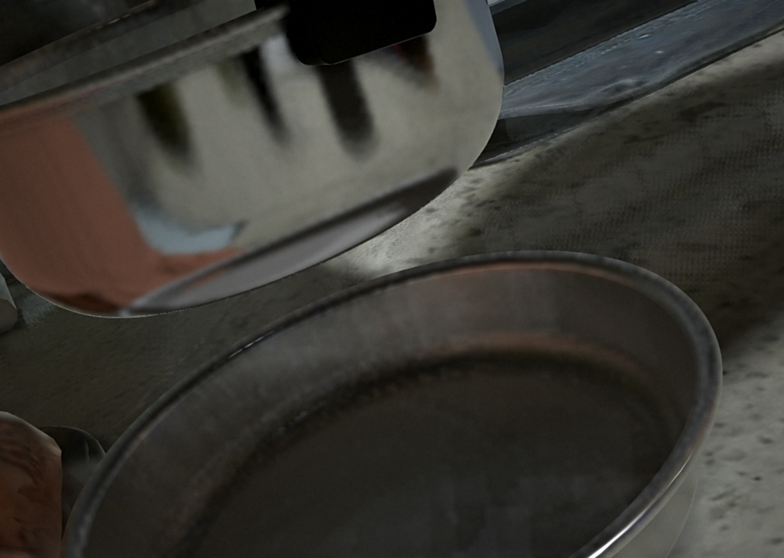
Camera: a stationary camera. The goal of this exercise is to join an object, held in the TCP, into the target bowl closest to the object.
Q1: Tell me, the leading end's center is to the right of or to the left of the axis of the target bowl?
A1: Left

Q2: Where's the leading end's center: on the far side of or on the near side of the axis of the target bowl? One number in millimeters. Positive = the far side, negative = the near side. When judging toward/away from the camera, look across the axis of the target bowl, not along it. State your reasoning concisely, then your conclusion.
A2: Leading end at (277, 204), target bowl at (373, 412)
Gap along the axis ≈ 40.8 mm
Pushed straight in, it lands at (346, 370)
Its miss has a component of 48.7 px to the far side
Scale that way ≈ 2.25 px/mm
Offset = 48.7 / 2.25 = 21.6 mm
Final answer: 21.6

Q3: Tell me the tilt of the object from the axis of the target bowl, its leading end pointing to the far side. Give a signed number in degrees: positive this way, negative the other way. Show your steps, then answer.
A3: If it were straight, the object would be seen about 73° from end-on
It's seen about 74° from end-on
Its rear end leans 74 - 73 = 1° to the far side, so its leading end points to the near side
Final answer: -1
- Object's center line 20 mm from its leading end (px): (238, 114)
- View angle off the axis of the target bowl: 61°
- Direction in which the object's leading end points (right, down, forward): [0.34, 0.86, 0.37]
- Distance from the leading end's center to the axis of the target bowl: 21.7 mm
